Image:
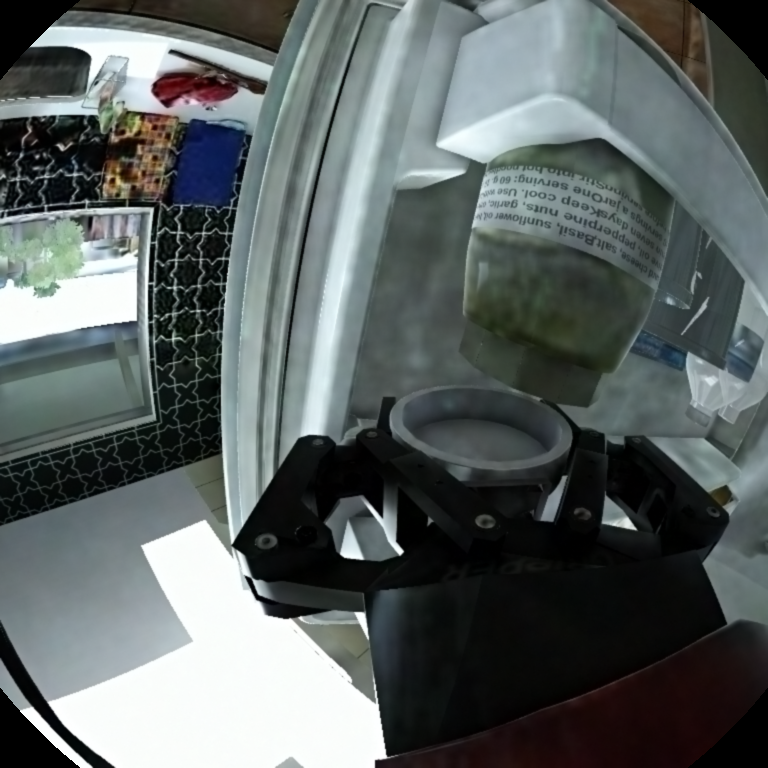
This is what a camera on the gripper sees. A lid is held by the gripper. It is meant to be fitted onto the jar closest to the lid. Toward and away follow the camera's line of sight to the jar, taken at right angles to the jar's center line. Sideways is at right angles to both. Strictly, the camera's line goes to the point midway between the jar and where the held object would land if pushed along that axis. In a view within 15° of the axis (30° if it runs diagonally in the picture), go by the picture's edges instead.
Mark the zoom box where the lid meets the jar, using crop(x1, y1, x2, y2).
crop(340, 210, 730, 600)
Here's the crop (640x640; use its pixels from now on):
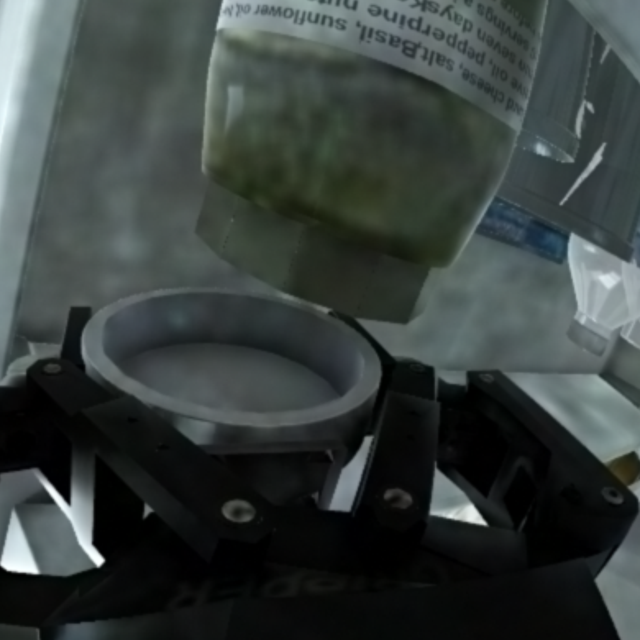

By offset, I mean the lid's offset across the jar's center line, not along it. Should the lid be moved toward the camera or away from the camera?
away from the camera

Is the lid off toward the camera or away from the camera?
toward the camera

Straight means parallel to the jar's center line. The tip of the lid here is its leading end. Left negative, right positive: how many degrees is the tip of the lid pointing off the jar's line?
-12°

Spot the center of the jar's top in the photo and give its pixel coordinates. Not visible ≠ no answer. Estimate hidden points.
(310, 264)

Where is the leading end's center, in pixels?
(233, 339)

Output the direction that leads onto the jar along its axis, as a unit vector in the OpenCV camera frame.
[0.21, -0.89, -0.41]

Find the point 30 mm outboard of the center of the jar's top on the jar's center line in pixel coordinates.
(272, 356)

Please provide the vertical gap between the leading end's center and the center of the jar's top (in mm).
17.7 mm

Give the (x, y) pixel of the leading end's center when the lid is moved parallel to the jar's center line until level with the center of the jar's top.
(258, 274)
